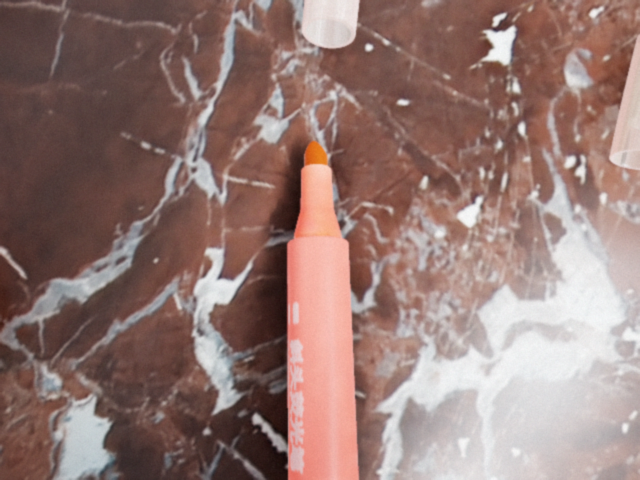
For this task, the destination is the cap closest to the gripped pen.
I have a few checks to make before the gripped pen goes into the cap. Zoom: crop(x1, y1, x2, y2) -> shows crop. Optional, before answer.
crop(190, 0, 480, 290)
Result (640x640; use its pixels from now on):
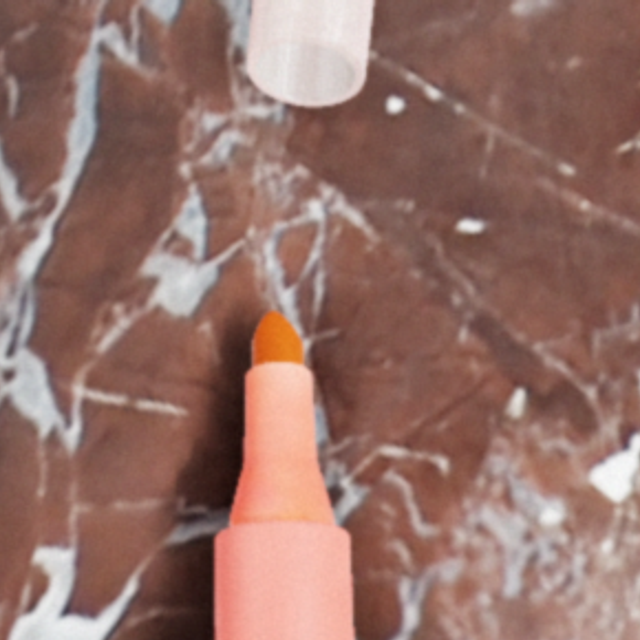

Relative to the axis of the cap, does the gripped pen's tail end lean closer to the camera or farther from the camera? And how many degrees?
Closer, 10°

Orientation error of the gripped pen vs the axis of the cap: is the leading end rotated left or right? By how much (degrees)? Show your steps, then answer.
Leading end at [277, 319]
30 mm back along its center line: [283, 570]
If it were straight, that would be at [250, 574]
The difference has a component of 31.6 px right
At about 8.96 px/mm, that's 31.6 / 8.96 = 3.5 mm
Its tail end leans asin(3.5 / 30) = 7° that way, so its leading end points left
Final answer: Left, 7°

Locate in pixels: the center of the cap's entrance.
[305, 73]

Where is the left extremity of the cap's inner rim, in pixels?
[258, 68]

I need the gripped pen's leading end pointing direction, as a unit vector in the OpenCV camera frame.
[-0.02, -0.97, 0.25]

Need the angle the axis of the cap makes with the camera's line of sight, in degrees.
58°

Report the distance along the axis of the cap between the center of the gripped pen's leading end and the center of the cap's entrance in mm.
30.3 mm

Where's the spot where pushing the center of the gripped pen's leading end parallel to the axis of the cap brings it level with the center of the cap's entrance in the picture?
[303, 74]
